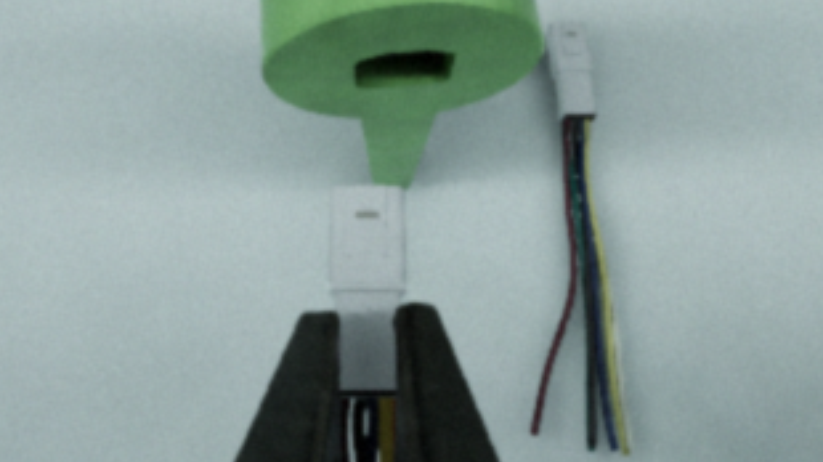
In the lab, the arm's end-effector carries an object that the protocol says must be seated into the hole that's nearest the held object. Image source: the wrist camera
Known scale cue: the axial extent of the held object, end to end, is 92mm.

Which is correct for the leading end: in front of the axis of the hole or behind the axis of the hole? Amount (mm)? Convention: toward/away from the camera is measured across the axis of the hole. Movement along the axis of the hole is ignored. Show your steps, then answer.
Leading end at (367, 191), hole at (403, 70)
Gap along the axis ≈ 20.1 mm
Pushed straight in, it lands at (357, 66)
Its miss has a component of 8.4 px toward the viewer
Scale that way ≈ 2.48 px/mm
Offset = 8.4 / 2.48 = 3.4 mm
Final answer: In front, 3.4 mm

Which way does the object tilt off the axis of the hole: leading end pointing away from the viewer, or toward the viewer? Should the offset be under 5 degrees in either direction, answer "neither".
neither

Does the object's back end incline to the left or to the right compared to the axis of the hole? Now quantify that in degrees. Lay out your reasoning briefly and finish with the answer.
Leading end at (367, 191)
30 mm back along its center line: (358, 424)
If it were straight, that would be at (387, 423)
The difference has a component of 29.2 px to the left
At about 7.8 px/mm, that's 29.2 / 7.8 = 3.7 mm
Its back end leans asin(3.7 / 30) = 7° that way, so its leading end points to the right
Final answer: Left, 7 degrees

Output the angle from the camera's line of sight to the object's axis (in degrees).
75 degrees
